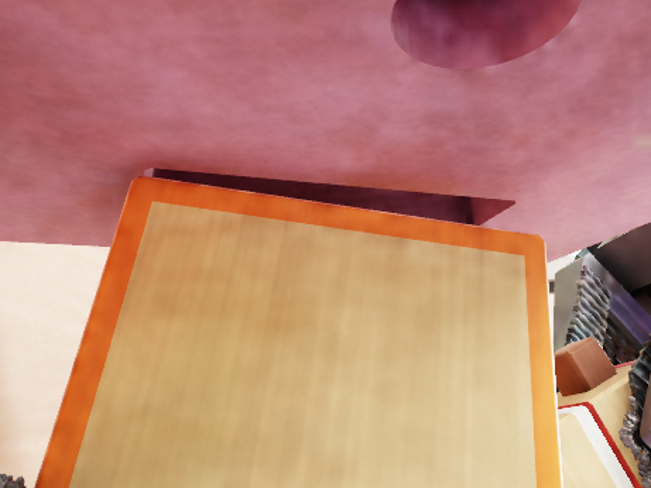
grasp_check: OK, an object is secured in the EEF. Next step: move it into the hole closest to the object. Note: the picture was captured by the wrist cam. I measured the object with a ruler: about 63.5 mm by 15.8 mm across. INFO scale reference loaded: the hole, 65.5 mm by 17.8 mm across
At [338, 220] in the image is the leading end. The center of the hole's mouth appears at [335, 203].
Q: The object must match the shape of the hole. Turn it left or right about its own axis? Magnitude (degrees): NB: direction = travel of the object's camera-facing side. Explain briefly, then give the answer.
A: Across its leading end, its midline runs from [143, 191] to [525, 247]
Matched to the hole, that would run from [138, 180] to [511, 254]
So it's rolled about 9° left
Answer: 9 deg right
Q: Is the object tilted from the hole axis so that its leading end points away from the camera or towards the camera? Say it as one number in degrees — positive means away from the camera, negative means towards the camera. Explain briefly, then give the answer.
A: If it were straight, the object would be seen about 71° from end-on
It's seen about 71° from end-on
Its back end leans 71 - 71 = 0°
Answer: 0
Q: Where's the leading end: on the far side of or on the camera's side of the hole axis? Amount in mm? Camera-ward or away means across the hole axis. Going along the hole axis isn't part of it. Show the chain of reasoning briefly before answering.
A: Leading end at [338, 220], hole at [335, 203]
Gap along the axis ≈ 5.9 mm
Pushed straight in, it lands at [338, 186]
Its miss has a component of 16.9 px towards the camera
Scale that way ≈ 2.08 px/mm
Offset = 16.9 / 2.08 = 8.1 mm
Answer: 8.1 mm to the camera's side
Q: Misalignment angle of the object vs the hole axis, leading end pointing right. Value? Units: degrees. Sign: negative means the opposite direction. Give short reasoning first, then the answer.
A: Leading end at [338, 220]
30 mm back along its center line: [315, 425]
If it were straight, that would be at [343, 427]
The difference has a component of 28.2 px left
At about 7.25 px/mm, that's 28.2 / 7.25 = 3.9 mm
Its back end leans asin(3.9 / 30) = 7° that way, so its leading end points right
Answer: 7
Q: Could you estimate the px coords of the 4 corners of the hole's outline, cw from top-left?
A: [143, 167], [519, 201], [472, 230], [148, 206]
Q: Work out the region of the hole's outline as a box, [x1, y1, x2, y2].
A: [143, 167, 519, 230]
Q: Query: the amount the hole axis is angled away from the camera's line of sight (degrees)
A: 70
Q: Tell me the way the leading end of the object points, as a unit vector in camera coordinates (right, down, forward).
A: [0.11, -0.88, 0.45]
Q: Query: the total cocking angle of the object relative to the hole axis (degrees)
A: 7
